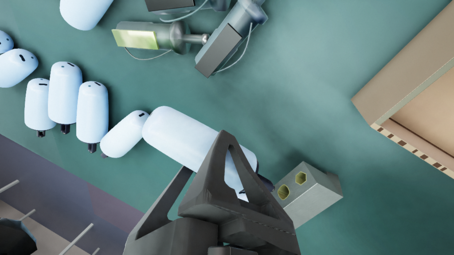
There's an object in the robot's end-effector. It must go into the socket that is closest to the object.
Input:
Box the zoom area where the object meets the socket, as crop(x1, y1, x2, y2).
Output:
crop(230, 150, 330, 250)
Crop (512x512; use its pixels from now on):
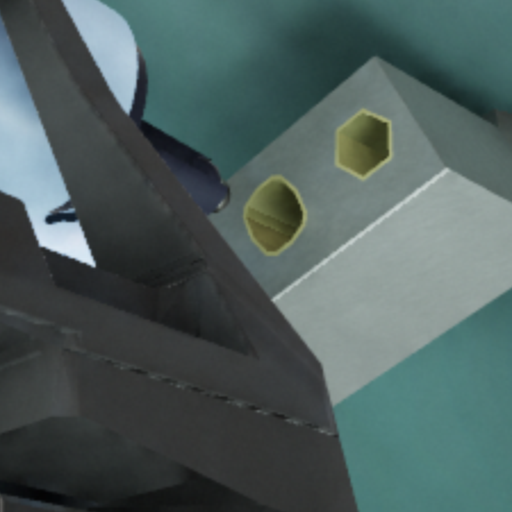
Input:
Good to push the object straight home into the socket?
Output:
Not yet. Tilt the object's tail end 3.9° down in the image, pivoting on its leading end. Move the object 1.4 mm up in the image and 2.1 mm closer to the camera. Then push it straight in.
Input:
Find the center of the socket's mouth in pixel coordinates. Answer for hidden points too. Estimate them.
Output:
(273, 214)
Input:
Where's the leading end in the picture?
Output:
(224, 200)
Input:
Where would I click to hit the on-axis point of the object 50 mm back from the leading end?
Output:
(34, 94)
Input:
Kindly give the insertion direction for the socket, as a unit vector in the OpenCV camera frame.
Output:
[0.80, 0.45, 0.40]
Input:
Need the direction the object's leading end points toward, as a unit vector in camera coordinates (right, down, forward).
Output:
[0.77, 0.51, 0.39]
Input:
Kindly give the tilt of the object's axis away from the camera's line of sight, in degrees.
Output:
46.0°
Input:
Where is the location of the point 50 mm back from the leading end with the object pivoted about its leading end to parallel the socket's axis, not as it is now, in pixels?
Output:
(26, 112)
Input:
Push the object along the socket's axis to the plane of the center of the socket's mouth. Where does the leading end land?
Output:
(264, 218)
